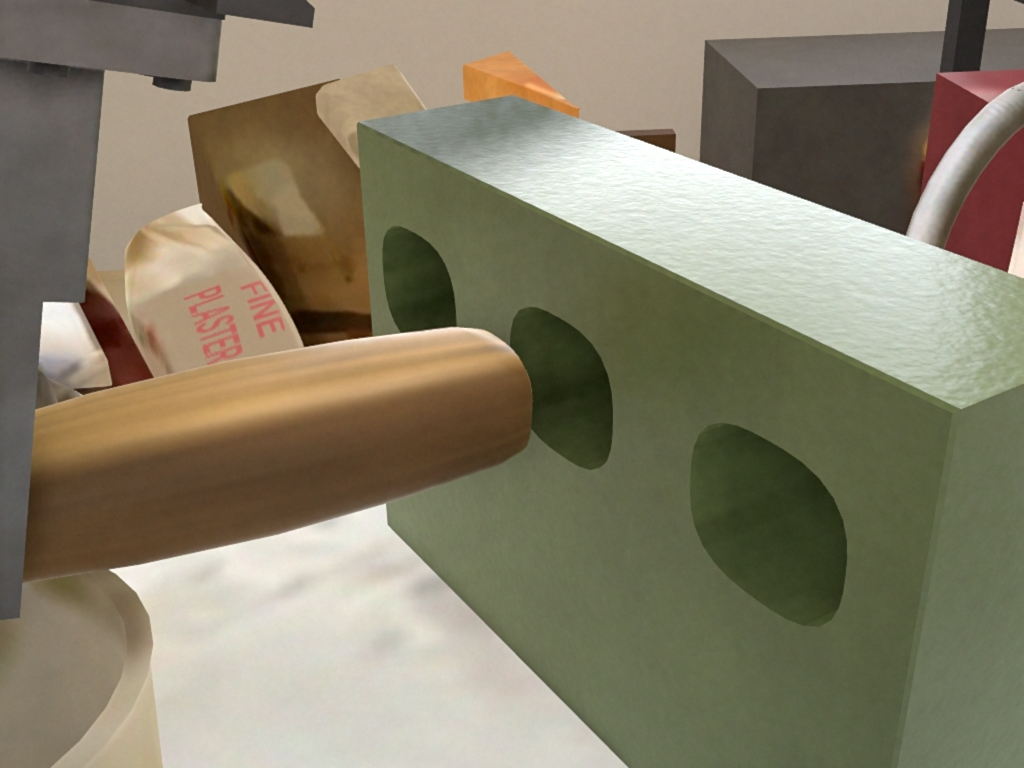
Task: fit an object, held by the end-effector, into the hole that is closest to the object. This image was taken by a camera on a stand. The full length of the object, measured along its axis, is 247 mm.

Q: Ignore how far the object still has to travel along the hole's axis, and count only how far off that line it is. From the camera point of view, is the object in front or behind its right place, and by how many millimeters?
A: In front, 2 mm
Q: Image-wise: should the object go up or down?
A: Down
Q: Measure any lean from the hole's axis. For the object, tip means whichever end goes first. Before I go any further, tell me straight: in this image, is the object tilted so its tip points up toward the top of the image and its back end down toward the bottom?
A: No
